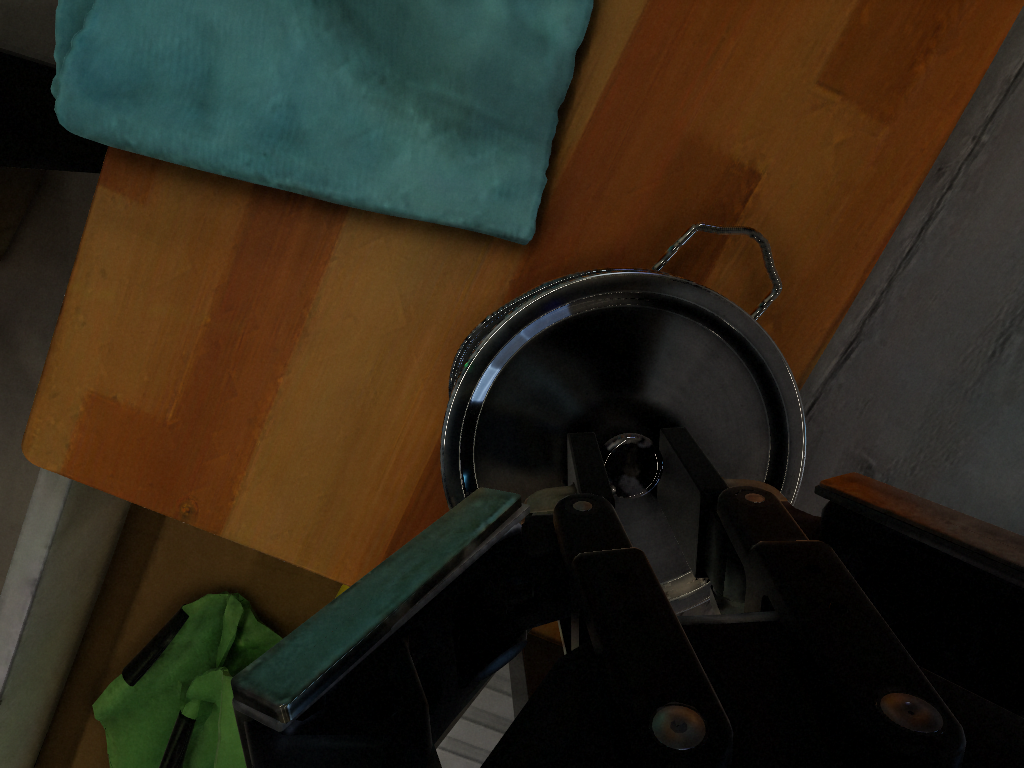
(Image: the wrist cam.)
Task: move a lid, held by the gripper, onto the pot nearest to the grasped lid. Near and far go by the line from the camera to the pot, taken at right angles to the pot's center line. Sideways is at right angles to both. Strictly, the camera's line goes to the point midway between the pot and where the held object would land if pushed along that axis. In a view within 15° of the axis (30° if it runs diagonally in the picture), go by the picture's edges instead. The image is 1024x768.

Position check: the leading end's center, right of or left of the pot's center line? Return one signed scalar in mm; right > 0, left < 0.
-0.9
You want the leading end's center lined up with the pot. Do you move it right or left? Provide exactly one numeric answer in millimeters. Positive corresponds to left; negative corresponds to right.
-0.9
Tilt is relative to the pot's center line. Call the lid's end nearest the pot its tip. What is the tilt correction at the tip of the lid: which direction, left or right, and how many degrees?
Right, 2°
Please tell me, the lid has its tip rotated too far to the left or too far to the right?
Too far to the left.
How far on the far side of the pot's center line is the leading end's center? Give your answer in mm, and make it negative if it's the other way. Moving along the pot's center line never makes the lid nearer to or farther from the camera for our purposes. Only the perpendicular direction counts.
-0.6
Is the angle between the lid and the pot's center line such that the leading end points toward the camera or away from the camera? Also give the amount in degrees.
away, 4°
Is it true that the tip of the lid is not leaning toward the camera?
Yes
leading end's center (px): [621, 453]
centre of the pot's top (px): [609, 422]
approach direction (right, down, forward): [-0.02, -0.27, 0.96]
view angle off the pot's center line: 21°
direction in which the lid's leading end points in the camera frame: [-0.02, -0.19, 0.98]
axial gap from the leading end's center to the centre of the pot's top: 26.9 mm
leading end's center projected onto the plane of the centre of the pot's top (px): [605, 421]
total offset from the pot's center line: 1.1 mm
